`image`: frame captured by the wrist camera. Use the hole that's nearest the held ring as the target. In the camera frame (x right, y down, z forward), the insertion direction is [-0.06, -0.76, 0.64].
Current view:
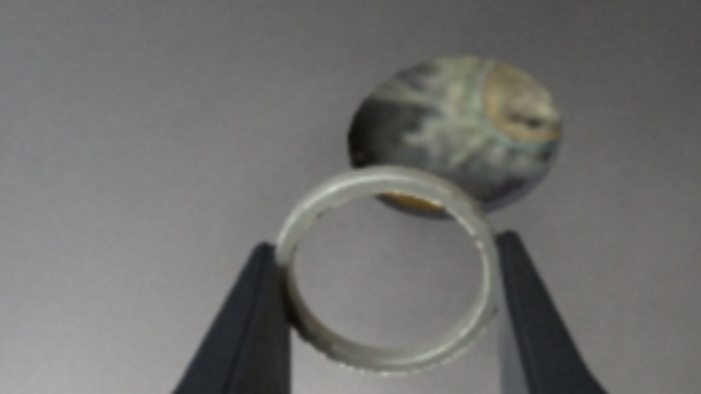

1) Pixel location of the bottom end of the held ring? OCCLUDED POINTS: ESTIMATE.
(389, 269)
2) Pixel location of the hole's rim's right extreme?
(563, 138)
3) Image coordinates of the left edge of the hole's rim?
(347, 154)
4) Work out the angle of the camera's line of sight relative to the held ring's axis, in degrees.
30 deg
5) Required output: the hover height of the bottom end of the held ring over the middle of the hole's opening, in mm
16.8 mm
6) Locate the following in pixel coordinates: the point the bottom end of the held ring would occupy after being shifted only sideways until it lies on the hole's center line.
(465, 233)
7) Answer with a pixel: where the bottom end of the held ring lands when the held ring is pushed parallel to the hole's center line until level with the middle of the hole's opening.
(386, 182)
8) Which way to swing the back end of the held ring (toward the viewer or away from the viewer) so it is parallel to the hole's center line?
Away
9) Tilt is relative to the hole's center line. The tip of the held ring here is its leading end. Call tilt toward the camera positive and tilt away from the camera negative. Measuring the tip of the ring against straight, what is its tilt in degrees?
-20°
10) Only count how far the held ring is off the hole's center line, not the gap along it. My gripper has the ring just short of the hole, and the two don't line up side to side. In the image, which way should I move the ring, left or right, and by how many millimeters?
Right, 10.4 mm
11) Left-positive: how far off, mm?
10.4 mm
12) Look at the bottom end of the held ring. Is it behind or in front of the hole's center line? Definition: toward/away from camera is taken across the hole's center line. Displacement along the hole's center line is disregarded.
Behind
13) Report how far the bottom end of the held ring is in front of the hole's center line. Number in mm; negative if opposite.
-6.1
